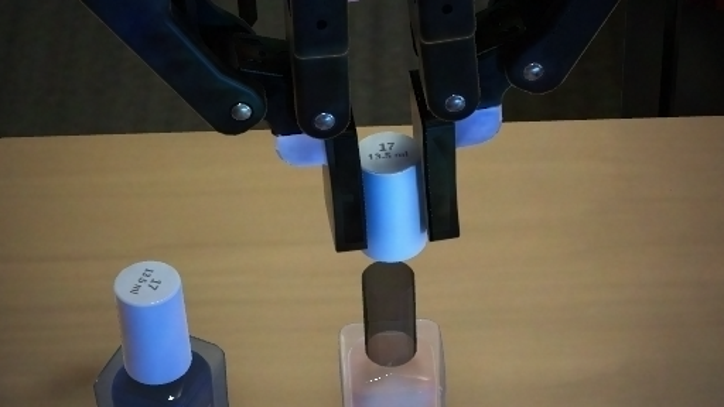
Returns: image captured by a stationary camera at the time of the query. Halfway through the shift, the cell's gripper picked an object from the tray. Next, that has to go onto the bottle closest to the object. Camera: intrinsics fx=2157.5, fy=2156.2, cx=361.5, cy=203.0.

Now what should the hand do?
Move the object 1.3 mm to the left and 4.0 mm toward the viewer. Then guide it straight on.
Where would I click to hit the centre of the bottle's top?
(387, 277)
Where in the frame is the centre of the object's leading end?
(391, 239)
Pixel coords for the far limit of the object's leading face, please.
(390, 216)
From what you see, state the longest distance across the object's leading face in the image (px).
70 px
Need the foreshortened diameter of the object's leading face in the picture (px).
46 px
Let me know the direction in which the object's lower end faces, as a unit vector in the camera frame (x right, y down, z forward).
[0.05, 0.76, 0.65]
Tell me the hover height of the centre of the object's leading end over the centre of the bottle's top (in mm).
9.0 mm
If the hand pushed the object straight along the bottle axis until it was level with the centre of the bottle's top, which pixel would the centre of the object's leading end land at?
(392, 266)
